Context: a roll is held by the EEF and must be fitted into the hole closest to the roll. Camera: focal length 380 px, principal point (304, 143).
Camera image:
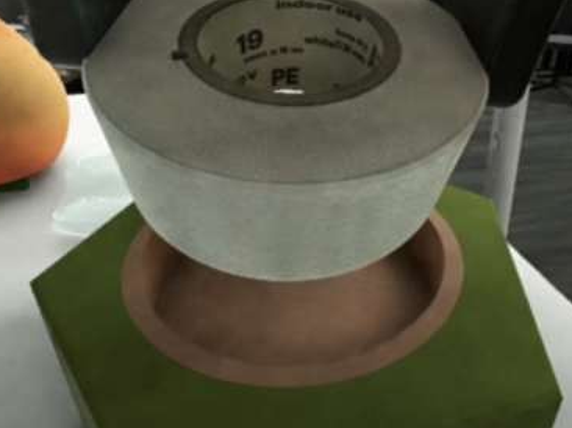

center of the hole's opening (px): (293, 232)

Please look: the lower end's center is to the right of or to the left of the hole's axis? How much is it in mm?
0 mm
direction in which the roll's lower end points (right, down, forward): [-0.05, 0.70, 0.72]
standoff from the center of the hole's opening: 21 mm

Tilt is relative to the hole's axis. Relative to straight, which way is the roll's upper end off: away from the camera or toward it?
Its upper end is off toward the camera.

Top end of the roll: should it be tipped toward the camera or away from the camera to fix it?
away
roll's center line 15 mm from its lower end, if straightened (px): (285, 50)
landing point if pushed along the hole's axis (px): (291, 232)

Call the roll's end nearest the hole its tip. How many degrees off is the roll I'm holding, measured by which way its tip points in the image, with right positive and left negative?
-3°

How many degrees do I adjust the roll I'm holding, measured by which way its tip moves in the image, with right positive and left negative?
3°
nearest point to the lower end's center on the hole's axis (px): (290, 135)
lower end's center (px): (288, 135)
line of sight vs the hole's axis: 54°
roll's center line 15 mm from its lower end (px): (290, 64)
